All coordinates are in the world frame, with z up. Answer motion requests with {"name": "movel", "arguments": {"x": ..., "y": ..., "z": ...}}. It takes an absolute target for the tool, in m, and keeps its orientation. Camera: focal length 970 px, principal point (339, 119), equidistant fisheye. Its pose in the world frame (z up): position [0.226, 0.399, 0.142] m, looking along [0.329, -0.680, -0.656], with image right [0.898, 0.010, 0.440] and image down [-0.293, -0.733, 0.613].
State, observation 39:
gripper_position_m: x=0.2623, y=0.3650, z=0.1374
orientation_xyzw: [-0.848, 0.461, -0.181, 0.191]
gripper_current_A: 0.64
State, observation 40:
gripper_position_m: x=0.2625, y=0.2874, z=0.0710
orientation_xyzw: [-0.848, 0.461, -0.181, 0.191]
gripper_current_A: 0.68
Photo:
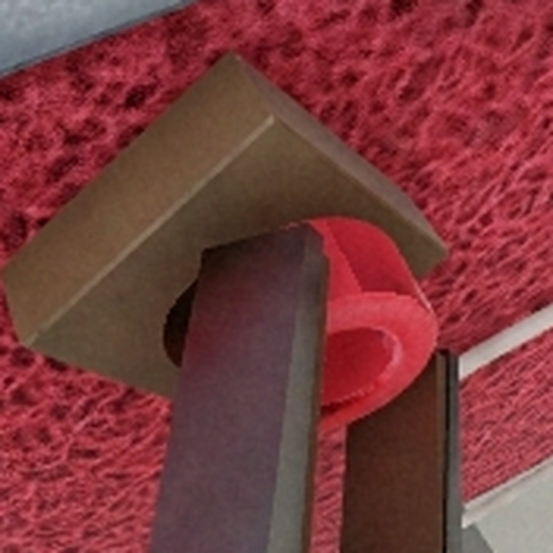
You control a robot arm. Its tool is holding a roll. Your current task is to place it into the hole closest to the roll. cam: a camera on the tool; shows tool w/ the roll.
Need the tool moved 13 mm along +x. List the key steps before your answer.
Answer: Now at x=0.2625, y=0.2874, z=0.0710
Move by x=0.0130, y=0.0000, z=0.0000
x: 0.2625 + 0.0130 = 0.2755
y: 0.2874 + 0.0000 = 0.2874
z: 0.0710 + 0.0000 = 0.0710
=> {"name": "movel", "arguments": {"x": 0.2755, "y": 0.2874, "z": 0.0710}}

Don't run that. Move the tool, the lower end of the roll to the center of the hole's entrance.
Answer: {"name": "movel", "arguments": {"x": 0.2571, "y": 0.2839, "z": 0.0695}}

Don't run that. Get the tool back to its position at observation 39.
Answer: {"name": "movel", "arguments": {"x": 0.2623, "y": 0.3650, "z": 0.1374}}
